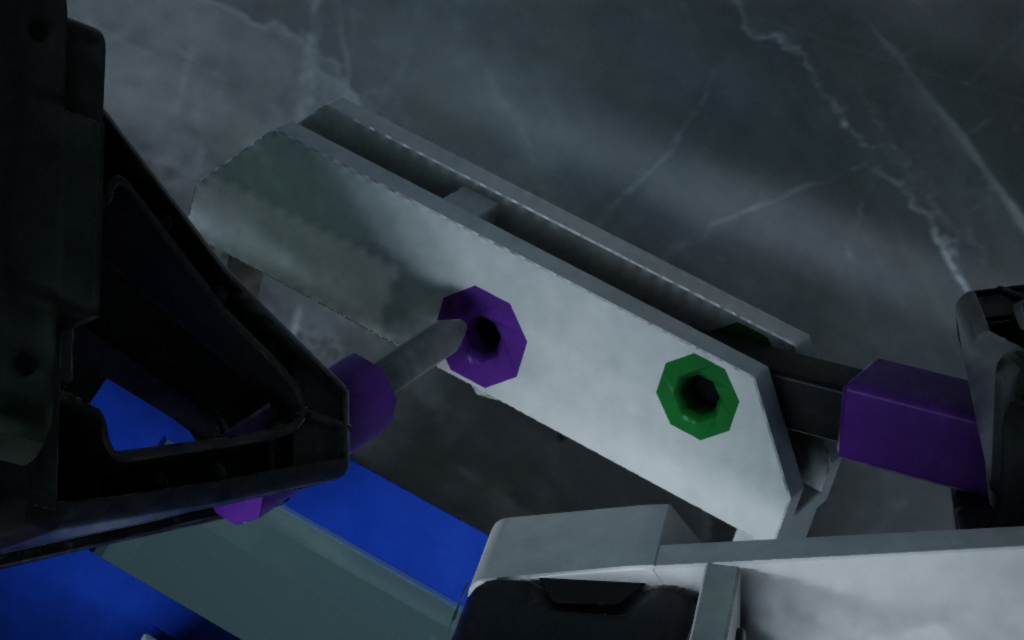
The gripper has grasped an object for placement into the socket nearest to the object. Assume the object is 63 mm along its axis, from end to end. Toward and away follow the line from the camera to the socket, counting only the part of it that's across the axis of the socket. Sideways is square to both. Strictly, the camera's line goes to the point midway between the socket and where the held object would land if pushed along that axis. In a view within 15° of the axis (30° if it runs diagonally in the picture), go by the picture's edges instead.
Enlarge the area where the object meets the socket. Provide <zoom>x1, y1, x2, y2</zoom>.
<zoom>340, 220, 570, 450</zoom>
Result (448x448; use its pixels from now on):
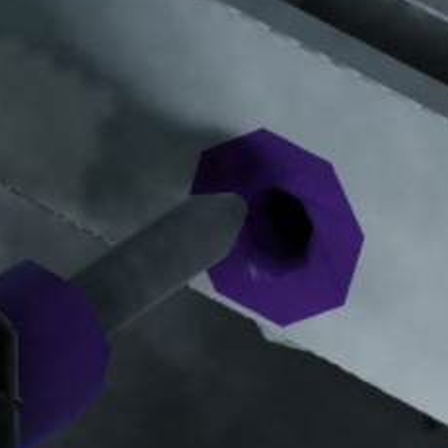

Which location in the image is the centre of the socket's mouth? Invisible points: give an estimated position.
(272, 227)

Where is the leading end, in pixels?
(237, 205)

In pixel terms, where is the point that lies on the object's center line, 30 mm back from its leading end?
(31, 345)

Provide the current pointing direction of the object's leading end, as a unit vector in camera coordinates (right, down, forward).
[0.55, -0.38, 0.75]

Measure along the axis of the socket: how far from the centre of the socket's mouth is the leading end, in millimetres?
8.6 mm

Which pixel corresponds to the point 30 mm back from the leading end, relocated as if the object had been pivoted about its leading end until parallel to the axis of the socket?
(49, 321)

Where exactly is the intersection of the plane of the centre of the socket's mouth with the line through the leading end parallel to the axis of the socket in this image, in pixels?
(287, 174)

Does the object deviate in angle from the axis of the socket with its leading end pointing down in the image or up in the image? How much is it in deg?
up, 2 degrees

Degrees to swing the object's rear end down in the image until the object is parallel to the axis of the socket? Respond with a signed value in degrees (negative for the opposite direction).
-2

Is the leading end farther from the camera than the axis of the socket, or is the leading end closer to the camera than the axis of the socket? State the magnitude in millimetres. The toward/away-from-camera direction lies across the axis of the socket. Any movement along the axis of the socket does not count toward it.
closer, 4.3 mm

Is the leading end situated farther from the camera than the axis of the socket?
no

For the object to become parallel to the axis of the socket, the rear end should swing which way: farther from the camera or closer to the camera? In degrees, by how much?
closer, 6 degrees
